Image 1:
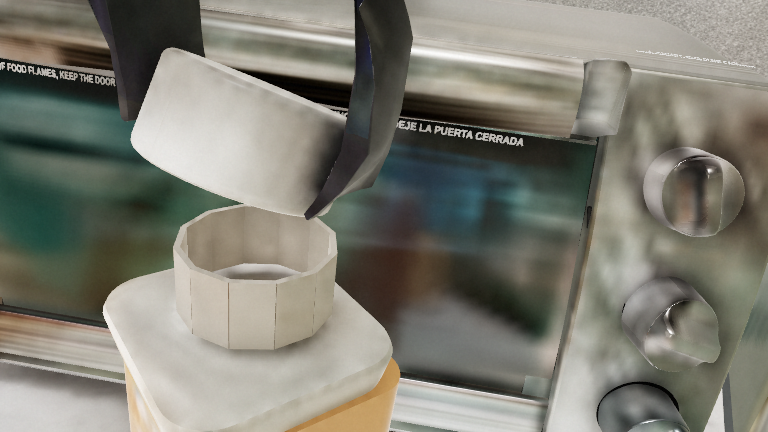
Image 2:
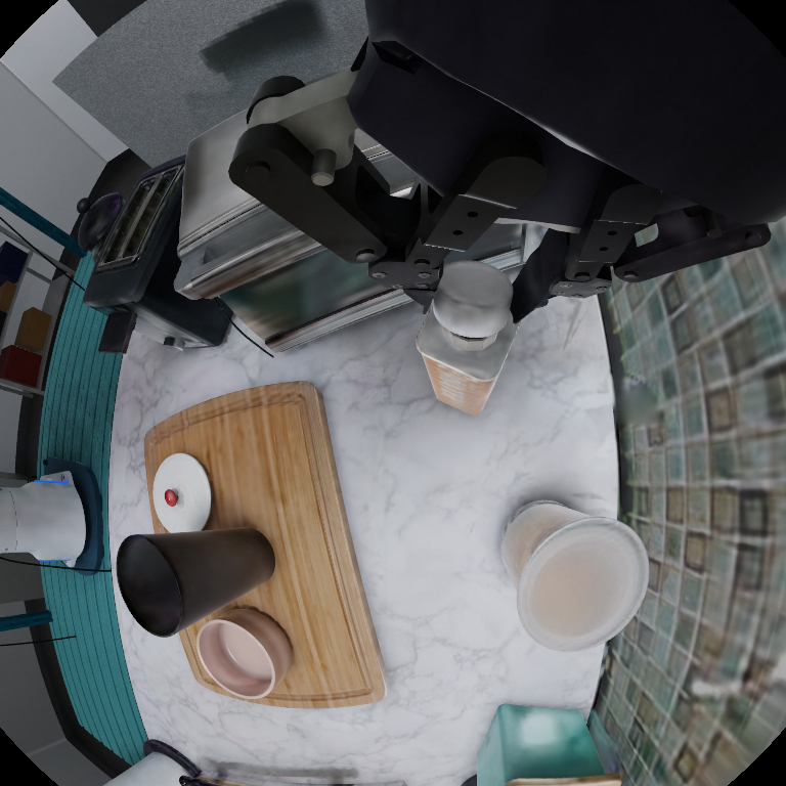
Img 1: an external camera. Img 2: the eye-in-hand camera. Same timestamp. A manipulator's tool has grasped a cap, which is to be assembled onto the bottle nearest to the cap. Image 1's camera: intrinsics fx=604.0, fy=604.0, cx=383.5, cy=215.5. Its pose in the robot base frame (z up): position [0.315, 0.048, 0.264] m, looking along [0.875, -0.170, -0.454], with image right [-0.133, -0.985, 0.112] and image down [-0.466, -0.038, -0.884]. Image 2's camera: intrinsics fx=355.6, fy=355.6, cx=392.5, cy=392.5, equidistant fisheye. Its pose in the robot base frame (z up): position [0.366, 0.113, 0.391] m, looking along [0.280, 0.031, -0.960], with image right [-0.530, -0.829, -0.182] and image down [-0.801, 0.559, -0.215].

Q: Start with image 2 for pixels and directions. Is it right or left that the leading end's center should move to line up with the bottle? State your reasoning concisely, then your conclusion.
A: Leading end at (470, 311), bottle at (472, 313)
Gap along the axis ≈ 17.1 mm
Pushed straight on, it lands at (469, 323)
Its miss has a component of 2.1 px left
Scale that way ≈ 1.65 px/mm
Offset = 2.1 / 1.65 = 1.3 mm
Answer: right

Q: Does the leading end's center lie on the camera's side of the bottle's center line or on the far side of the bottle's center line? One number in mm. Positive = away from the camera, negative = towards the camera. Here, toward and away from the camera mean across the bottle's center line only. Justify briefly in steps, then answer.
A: Image 2: leading end at (470, 311), bottle at (472, 313)
Image 1: leading end at (233, 178), bottle at (257, 239)
Let g be the gap along the axis, d the offset away from image 2's camera, and s the offset to the right in image 2
s ≈ -1.3 mm
In image 2 it looks 1.4 mm out along the axis: 0.43 g + 0.91 d + 0.01 s = 1.4
In image 1 it looks 12.8 mm out along the axis: 0.87 g + 0.37 d - 0.34 s = 12.8
Solving: g = 17.0 mm, d = -6.5 mm
Answer: -6.5

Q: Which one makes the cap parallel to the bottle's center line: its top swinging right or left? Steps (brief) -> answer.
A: Leading end at (470, 311)
20 mm back along its center line: (475, 283)
If it were straight, that would be at (471, 294)
The difference has a component of 3.6 px right
At about 1.95 px/mm, that's 3.6 / 1.95 = 1.8 mm
Its top leans asin(1.8 / 20) = 5° that way, so its leading end points left
Answer: left

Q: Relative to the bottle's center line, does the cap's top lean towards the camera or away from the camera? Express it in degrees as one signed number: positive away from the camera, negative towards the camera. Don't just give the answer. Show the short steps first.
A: Leading end at (470, 311)
20 mm back along its center line: (475, 283)
If it were straight, that would be at (471, 294)
The difference has a component of 13.0 px away from the camera
At about 1.69 px/mm, that's 13.0 / 1.69 = 7.7 mm
Its top leans asin(7.7 / 20) = 23° that way, so its leading end points towards the camera
Answer: 23
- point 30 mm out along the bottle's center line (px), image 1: (260, 114)
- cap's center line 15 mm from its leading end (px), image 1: (258, 111)
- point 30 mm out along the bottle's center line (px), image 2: (473, 290)
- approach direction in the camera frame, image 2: [0.18, 0.22, 0.96]
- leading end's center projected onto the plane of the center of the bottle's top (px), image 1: (233, 248)

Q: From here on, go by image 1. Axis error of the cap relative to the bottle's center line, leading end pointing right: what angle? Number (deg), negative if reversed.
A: -19

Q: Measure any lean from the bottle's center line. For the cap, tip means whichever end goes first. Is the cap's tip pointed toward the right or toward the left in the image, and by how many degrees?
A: Toward the left, 19°
